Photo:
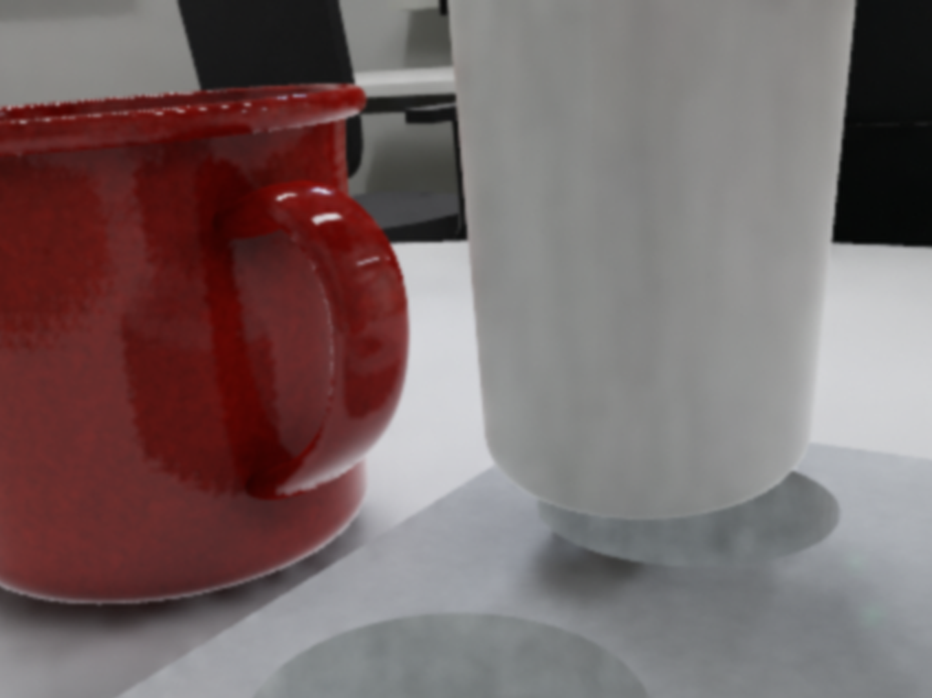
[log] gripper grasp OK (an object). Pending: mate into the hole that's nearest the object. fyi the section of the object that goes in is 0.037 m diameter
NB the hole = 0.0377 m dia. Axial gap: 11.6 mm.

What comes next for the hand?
Tilt the object's upper end 9 degrees to the far side, pivoting on its lower end. Shift the object 5 mm right and 10 mm to the far side. Then slide it straight in.
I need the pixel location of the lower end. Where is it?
(643, 443)
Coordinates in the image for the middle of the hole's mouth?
(683, 502)
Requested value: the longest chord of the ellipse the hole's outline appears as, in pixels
303 px
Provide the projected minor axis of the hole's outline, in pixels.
114 px
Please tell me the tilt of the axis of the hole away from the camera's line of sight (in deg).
67 degrees
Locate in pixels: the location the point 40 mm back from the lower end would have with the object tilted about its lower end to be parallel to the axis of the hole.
(651, 78)
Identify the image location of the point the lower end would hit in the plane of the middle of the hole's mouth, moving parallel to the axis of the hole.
(641, 533)
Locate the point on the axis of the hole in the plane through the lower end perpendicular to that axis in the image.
(687, 416)
